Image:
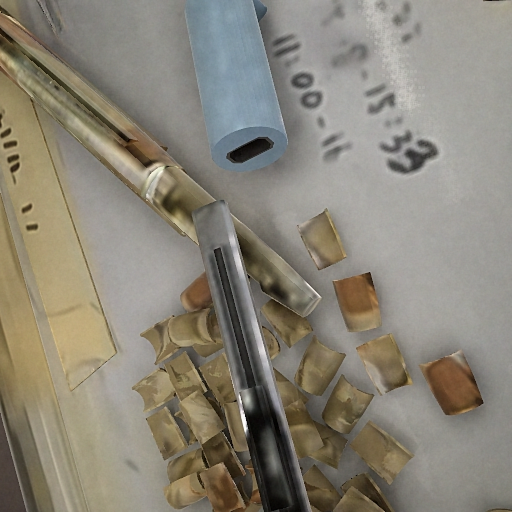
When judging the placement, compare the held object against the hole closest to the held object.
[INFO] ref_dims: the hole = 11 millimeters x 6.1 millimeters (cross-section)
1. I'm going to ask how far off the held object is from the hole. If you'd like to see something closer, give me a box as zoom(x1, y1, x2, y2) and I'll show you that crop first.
zoom(110, 70, 390, 350)
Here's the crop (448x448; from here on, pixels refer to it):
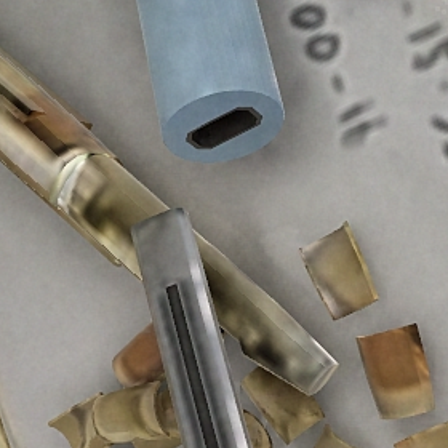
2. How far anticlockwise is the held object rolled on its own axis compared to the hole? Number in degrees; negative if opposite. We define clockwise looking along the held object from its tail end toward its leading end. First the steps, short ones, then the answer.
Across its leading end, its midline runs from x=133, y=231 to x=185, y=210
Matched to the hole, that would run from x=136, y=233 to x=182, y=208
So it's rolled about 11° clockwise
So: -11
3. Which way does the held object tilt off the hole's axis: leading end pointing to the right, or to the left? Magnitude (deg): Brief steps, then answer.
Leading end at x=159, y=221
30 mm back along its center line: x=201, y=385
If it were straight, that would be at x=188, y=387
The difference has a component of 13.0 px to the right
At about 6.33 px/mm, that's 13.0 / 6.33 = 2.1 mm
Its tail end leans asin(2.1 / 30) = 4° that way, so its leading end points to the left
So: Left, 4°
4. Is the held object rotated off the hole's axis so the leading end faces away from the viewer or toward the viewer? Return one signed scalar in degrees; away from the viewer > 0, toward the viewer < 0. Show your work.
Leading end at x=159, y=221
30 mm back along its center line: x=201, y=385
If it were straight, that would be at x=188, y=387
The difference has a component of 1.2 px away from the viewer
At about 1.89 px/mm, that's 1.2 / 1.89 = 0.6 mm
Its tail end leans asin(0.6 / 30) = 1° that way, so its leading end points toward the viewer
So: -1
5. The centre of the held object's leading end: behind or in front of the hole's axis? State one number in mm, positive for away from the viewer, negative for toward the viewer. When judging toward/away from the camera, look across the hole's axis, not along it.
+11.8
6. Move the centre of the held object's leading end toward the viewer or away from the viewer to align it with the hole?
Toward
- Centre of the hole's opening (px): x=223, y=128
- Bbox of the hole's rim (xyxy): [191, 109, 256, 146]
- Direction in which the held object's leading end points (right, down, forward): [-0.25, -0.90, 0.36]
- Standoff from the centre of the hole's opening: 8.1 mm
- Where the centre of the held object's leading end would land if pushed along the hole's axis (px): x=152, y=180
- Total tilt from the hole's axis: 4°
